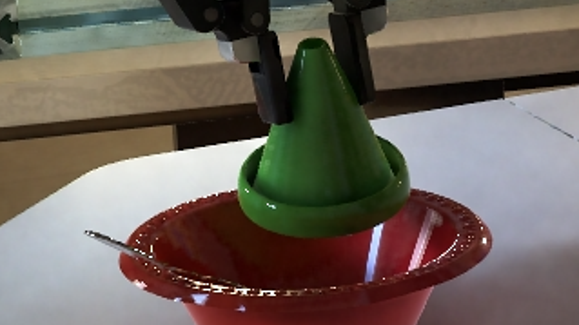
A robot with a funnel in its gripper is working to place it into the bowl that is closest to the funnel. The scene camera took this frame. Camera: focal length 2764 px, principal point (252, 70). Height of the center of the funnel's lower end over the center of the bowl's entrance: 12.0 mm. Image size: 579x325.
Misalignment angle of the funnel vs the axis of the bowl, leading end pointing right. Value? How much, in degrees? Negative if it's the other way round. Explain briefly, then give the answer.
Leading end at (324, 194)
50 mm back along its center line: (317, 87)
If it were straight, that would be at (317, 76)
The difference has a component of 1.2 px left
At about 2.49 px/mm, that's 1.2 / 2.49 = 0.5 mm
Its upper end leans asin(0.5 / 50) = 1° that way, so its leading end points right
So: 1

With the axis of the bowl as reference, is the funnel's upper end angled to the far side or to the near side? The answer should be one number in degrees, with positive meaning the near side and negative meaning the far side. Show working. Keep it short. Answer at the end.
If it were straight, the funnel would be seen about 72° from end-on
It's seen about 59° from end-on
Its upper end leans 72 - 59 = 13° to the near side, so its leading end points to the far side
So: 13

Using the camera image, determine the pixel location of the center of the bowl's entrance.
(304, 234)

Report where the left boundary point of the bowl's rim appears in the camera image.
(138, 244)

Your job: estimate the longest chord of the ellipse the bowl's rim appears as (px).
328 px

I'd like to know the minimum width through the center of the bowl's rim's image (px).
105 px

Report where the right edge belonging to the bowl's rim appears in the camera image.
(470, 225)

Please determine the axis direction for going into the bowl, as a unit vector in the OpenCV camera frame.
[0.06, 0.96, 0.26]

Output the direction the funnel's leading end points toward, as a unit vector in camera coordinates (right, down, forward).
[0.07, 0.88, 0.48]

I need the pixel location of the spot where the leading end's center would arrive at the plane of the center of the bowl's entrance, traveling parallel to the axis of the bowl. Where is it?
(326, 222)

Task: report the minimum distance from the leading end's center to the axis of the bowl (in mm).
16.6 mm
